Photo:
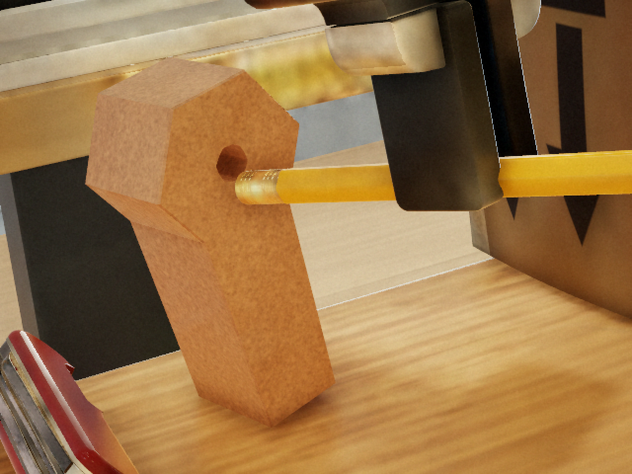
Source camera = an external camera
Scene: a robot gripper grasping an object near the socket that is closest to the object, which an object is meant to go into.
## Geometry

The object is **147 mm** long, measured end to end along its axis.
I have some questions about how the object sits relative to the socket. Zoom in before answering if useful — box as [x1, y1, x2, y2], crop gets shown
[100, 90, 320, 310]
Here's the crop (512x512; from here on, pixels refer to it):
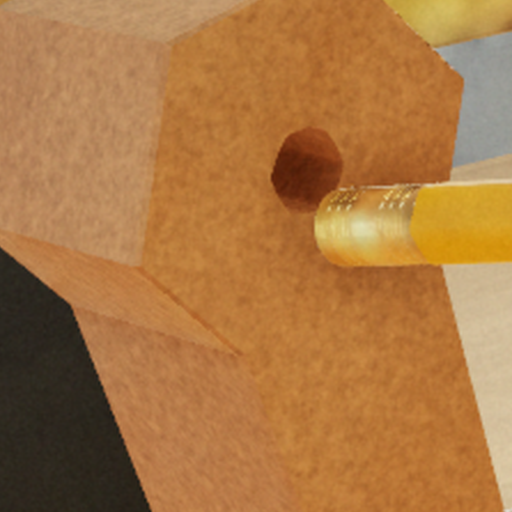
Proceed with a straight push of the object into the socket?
Not yet. Swing the object's rear end 11° down in the image, pivoting on its leading end. Move the object 4.2 mm up in the image and 2.9 mm farther from the camera. Then push it straight in.
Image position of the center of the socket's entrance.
(307, 170)
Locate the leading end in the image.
(343, 225)
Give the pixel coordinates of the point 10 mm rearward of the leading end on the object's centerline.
(415, 222)
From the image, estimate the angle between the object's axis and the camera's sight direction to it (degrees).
41
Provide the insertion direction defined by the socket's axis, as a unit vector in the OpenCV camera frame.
[-0.64, -0.18, 0.75]
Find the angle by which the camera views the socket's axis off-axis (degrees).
38
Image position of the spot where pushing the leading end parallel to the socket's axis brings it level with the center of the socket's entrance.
(273, 207)
